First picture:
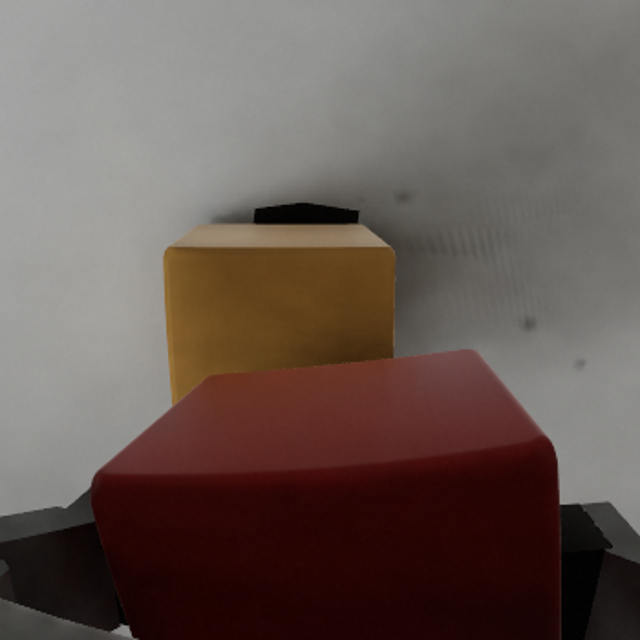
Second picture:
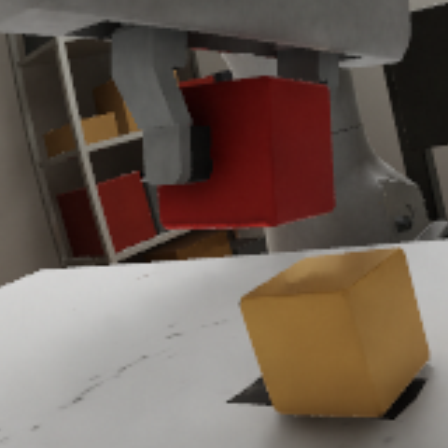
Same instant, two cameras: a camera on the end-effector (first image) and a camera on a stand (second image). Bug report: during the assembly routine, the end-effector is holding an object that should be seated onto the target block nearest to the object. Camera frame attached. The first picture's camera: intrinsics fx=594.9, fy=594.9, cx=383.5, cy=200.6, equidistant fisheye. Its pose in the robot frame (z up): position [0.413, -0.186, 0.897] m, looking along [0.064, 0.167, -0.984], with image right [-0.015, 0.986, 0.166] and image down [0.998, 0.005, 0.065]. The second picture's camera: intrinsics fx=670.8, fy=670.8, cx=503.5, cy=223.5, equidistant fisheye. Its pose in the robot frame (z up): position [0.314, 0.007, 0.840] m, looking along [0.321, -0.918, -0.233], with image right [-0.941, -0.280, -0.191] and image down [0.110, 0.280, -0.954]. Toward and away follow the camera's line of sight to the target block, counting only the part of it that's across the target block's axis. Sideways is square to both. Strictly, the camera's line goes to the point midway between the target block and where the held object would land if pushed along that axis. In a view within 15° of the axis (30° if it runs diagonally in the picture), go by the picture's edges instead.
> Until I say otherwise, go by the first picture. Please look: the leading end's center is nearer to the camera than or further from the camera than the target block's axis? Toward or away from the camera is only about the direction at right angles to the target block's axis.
further
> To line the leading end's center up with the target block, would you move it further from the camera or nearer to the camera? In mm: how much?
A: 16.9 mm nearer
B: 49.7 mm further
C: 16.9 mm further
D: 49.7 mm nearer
A
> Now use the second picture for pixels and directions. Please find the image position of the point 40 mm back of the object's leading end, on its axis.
(243, 106)
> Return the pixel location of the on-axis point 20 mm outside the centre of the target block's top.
(307, 218)
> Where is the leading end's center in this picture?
(250, 220)
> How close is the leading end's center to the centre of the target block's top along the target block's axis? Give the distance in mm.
24.8 mm
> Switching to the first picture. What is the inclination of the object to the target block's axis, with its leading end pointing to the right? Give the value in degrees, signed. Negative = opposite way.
8.4
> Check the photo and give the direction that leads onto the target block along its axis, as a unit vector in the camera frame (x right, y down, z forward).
[-0.17, -0.07, 0.98]
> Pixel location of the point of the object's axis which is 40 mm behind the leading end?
(345, 629)
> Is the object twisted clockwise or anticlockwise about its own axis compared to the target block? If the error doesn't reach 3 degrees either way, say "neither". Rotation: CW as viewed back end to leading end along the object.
anticlockwise
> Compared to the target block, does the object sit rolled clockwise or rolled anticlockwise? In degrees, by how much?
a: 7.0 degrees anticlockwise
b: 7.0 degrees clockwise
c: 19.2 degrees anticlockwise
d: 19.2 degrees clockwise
a
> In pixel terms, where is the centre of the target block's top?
(281, 362)
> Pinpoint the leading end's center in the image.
(356, 489)
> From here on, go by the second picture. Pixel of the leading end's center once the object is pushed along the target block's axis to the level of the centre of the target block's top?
(269, 286)
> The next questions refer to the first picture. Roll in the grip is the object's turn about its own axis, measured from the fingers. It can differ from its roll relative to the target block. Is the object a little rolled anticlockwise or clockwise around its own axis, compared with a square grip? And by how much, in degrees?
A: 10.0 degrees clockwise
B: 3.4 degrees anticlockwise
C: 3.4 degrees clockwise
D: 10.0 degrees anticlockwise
D
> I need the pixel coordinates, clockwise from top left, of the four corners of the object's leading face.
(205, 373), (478, 345), (497, 579), (252, 601)
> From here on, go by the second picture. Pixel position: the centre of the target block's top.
(321, 271)
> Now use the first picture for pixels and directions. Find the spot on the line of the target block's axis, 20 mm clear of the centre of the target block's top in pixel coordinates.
(281, 400)
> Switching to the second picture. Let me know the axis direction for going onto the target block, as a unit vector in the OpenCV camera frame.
[0.19, 0.95, 0.23]
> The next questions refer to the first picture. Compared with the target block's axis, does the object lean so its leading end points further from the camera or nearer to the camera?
further
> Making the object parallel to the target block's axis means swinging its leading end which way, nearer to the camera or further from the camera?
nearer
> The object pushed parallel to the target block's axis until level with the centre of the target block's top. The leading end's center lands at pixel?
(342, 430)
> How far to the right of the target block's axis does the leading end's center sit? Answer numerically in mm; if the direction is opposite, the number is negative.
10.7
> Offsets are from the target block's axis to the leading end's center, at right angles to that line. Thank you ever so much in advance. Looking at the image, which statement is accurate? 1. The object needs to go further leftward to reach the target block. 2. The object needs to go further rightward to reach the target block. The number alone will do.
1
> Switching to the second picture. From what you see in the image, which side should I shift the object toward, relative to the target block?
The right
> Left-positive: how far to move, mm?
-20.0 mm
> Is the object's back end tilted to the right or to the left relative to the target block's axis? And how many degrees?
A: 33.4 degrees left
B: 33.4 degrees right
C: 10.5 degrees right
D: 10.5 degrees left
C
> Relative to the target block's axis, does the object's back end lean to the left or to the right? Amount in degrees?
right, 10.5 degrees
